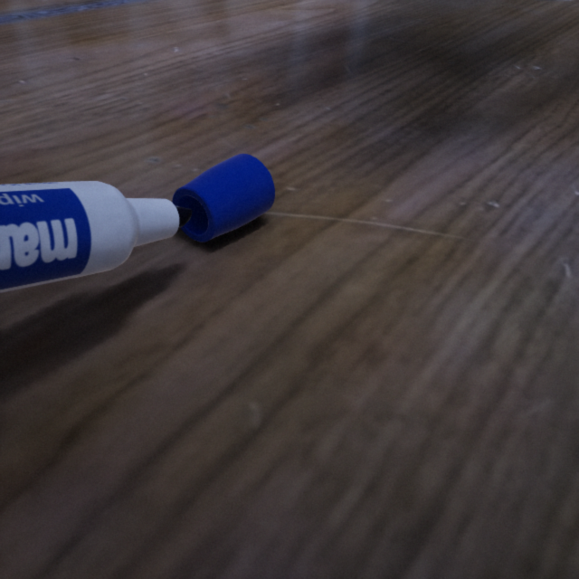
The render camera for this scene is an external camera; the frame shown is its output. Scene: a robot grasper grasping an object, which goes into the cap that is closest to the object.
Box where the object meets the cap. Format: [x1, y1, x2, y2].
[80, 110, 280, 310]
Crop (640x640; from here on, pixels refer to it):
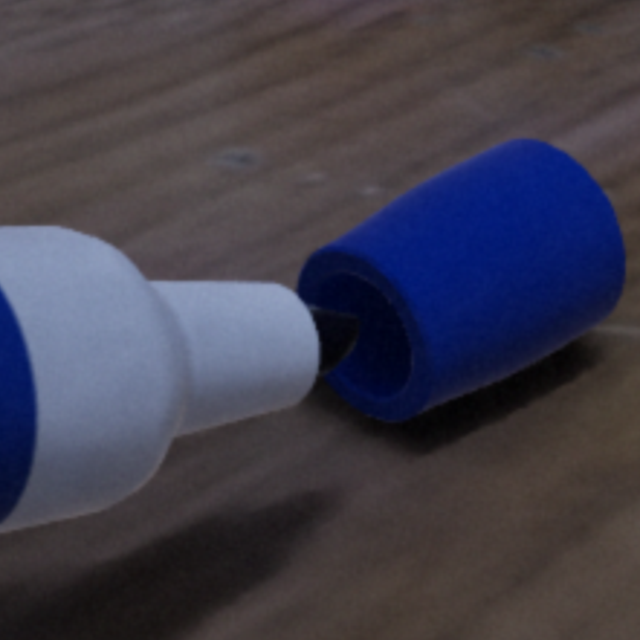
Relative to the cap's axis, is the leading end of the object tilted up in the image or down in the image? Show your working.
Leading end at [355, 341]
20 mm back along its center line: [146, 368]
If it were straight, that would be at [146, 453]
The difference has a component of 75.2 px up in the image
At about 15.3 px/mm, that's 75.2 / 15.3 = 4.9 mm
Its back end leans asin(4.9 / 20) = 14° that way, so its leading end points down in the image
=> Down
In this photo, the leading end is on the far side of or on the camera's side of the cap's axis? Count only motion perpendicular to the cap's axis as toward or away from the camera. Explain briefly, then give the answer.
Leading end at [355, 341], cap at [360, 337]
Gap along the axis ≈ 7.0 mm
Pushed straight in, it lands at [419, 307]
Its miss has a component of 65.4 px towards the camera
Scale that way ≈ 7.85 px/mm
Offset = 65.4 / 7.85 = 8.3 mm
=> Camera's side
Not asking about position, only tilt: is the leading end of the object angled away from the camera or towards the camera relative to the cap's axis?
Away
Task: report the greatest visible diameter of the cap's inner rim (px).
134 px
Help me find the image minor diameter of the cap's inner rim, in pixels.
80 px
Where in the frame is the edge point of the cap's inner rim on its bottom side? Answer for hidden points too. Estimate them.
[393, 395]
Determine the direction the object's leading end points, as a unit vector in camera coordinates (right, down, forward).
[0.55, -0.19, 0.81]
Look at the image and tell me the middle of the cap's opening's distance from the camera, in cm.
15.1 cm
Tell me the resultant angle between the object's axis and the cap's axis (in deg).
18 degrees
